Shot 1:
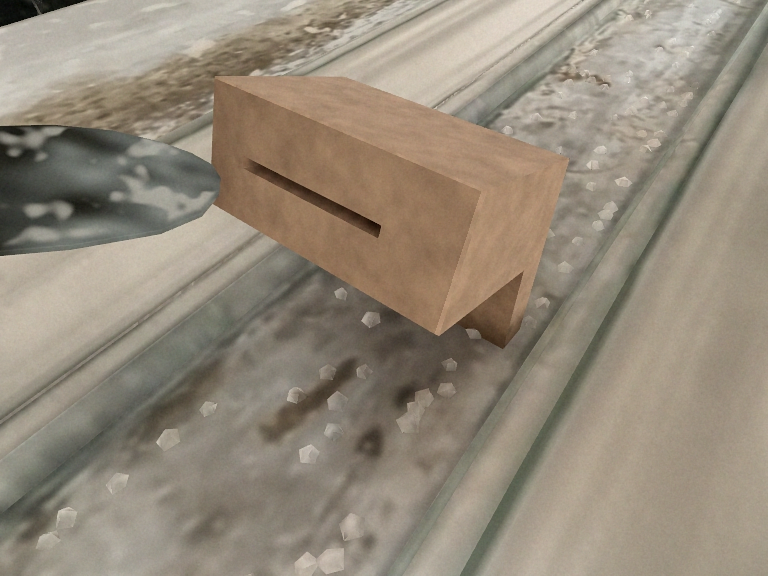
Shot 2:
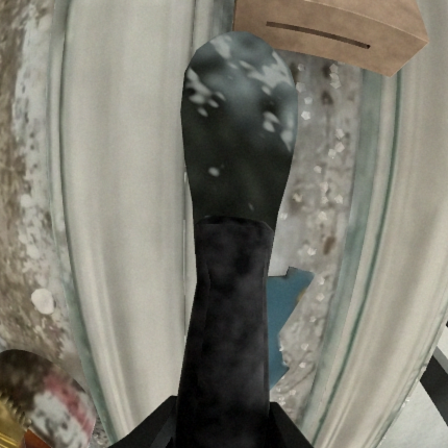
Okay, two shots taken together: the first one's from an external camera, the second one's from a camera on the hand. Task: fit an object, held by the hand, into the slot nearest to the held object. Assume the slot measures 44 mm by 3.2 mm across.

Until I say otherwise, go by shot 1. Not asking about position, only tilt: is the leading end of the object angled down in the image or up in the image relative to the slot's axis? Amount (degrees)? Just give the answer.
3.1° down
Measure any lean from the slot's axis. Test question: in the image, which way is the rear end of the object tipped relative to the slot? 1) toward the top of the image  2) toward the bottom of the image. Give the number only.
1
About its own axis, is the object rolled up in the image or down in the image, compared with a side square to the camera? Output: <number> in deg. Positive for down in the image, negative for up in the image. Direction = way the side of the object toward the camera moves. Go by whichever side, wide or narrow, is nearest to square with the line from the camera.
34.1
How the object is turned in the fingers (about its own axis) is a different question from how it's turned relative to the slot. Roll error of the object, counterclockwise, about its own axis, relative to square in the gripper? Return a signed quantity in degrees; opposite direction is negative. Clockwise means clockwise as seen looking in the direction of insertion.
-15.2
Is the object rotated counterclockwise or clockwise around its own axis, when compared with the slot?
clockwise
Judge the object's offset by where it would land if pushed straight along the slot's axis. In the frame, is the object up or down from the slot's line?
It's up from the line in the frame.
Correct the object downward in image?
Yes
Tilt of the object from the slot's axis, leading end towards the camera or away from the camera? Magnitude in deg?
1.3° away
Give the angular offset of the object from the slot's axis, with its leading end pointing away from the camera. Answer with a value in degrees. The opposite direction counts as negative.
1.3
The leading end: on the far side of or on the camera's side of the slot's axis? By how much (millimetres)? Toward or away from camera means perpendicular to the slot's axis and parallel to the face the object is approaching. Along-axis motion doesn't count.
27.5 mm to the far side
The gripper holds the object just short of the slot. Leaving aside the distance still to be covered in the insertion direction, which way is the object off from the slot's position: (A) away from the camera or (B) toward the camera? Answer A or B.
A
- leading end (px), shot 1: (212, 166)
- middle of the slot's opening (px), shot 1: (306, 194)
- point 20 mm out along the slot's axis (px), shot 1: (238, 211)
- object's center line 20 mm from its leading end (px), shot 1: (138, 172)
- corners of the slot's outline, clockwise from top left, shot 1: (243, 155), (381, 225), (378, 238), (242, 168)
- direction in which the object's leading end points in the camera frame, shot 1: [0.57, -0.26, 0.78]
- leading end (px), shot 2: (246, 32)
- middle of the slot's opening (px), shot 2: (320, 33)
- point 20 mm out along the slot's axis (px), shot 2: (323, 68)
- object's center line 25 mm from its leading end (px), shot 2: (243, 76)
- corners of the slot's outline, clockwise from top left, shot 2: (266, 21), (371, 45), (367, 49), (265, 26)
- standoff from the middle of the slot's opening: 3.4 mm
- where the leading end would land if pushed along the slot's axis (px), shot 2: (246, 26)
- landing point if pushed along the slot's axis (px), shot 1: (223, 164)
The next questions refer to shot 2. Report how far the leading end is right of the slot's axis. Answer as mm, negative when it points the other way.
-29.4
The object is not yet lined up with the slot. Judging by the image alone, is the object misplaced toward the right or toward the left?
Toward the left
